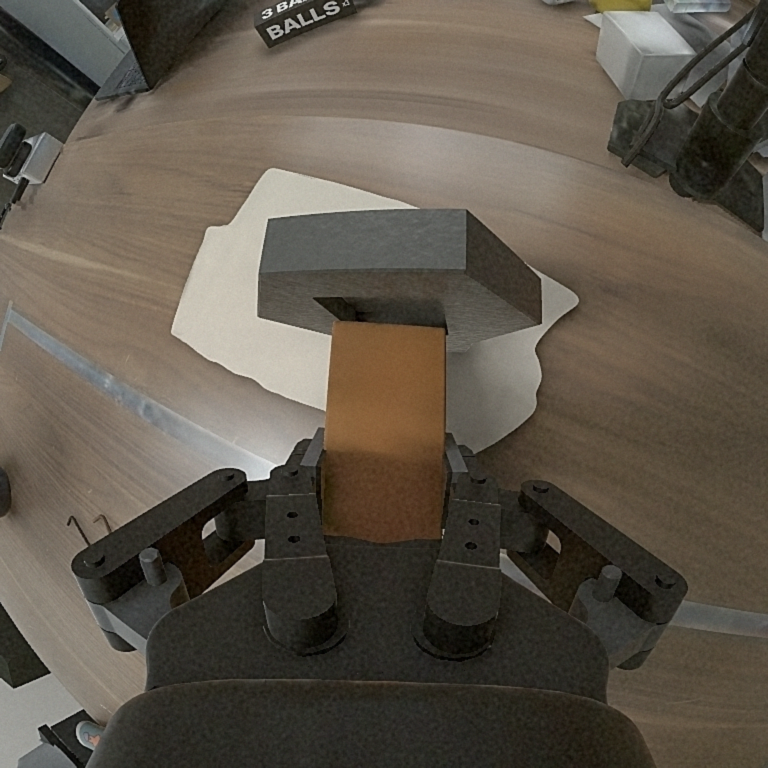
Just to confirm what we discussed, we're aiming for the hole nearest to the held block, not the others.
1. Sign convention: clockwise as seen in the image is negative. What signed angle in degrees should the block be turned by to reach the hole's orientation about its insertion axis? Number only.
11.3

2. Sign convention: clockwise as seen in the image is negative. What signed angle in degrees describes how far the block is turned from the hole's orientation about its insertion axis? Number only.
-11.3

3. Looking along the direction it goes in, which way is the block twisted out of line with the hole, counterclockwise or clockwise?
It's twisted 11.3° clockwise out of line.

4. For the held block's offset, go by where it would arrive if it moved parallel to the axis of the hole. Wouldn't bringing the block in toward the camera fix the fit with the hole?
Yes

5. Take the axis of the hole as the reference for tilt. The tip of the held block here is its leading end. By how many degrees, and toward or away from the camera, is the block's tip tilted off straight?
9.3 degrees, away from the camera.

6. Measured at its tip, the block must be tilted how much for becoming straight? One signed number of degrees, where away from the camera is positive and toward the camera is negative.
-9.3°

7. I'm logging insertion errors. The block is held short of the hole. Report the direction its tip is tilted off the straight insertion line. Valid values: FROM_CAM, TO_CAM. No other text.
FROM_CAM
